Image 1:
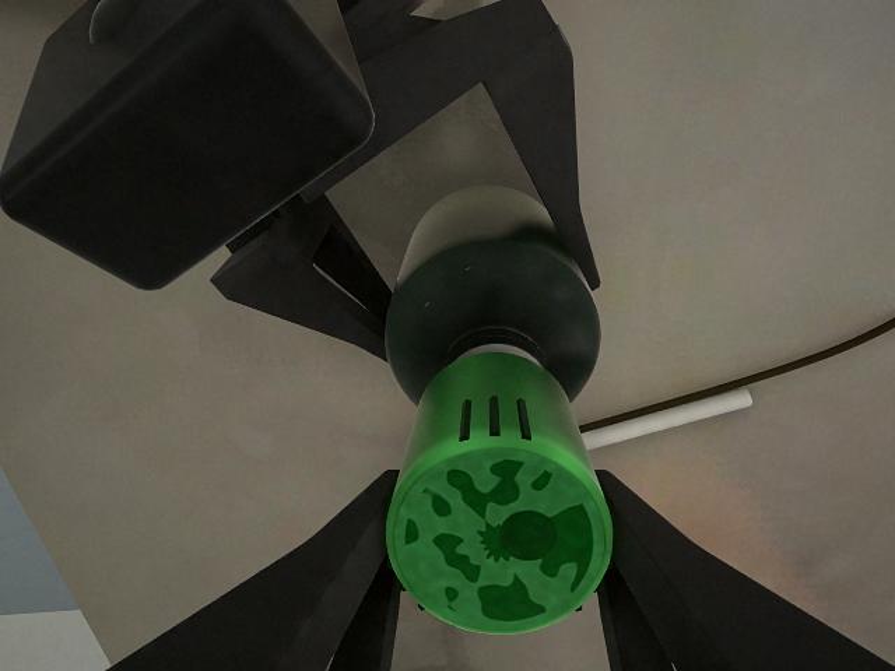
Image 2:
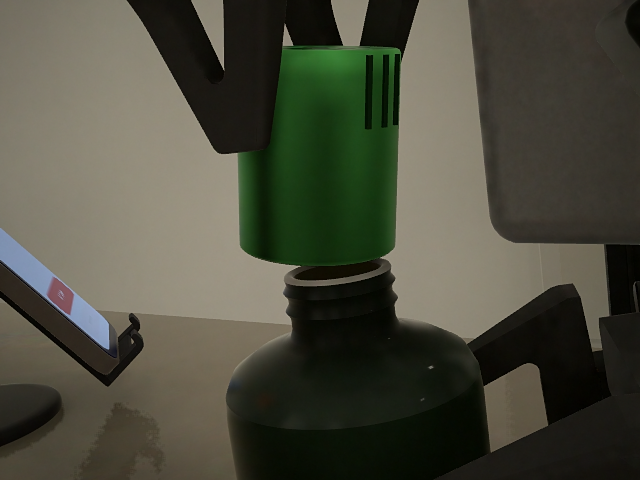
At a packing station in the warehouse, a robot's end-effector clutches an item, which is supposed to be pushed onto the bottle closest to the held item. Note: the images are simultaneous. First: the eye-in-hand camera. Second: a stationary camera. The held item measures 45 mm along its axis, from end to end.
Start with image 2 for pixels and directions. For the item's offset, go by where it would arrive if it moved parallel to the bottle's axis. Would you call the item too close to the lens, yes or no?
No

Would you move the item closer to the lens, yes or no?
Yes

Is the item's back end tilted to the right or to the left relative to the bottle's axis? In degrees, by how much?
right, 8 degrees

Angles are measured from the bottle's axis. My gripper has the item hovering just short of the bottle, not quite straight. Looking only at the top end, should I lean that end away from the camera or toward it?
Away from the camera.

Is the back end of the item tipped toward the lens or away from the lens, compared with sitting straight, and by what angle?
Toward the lens, 6°

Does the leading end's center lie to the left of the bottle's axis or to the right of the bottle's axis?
left

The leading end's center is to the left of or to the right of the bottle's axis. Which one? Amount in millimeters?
left, 3.7 mm

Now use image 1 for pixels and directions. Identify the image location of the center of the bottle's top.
[495, 393]

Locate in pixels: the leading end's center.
[493, 425]

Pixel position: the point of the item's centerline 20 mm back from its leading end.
[495, 467]

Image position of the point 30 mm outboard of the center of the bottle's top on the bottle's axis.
[501, 474]

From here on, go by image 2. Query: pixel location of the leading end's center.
[317, 244]

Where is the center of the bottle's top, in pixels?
[336, 268]

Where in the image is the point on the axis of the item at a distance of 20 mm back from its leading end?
[317, 160]

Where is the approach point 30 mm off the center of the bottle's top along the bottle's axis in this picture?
[319, 138]

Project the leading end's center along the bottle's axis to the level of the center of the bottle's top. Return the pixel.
[320, 266]

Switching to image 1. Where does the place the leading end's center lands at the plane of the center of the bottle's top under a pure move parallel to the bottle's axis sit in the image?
[493, 413]
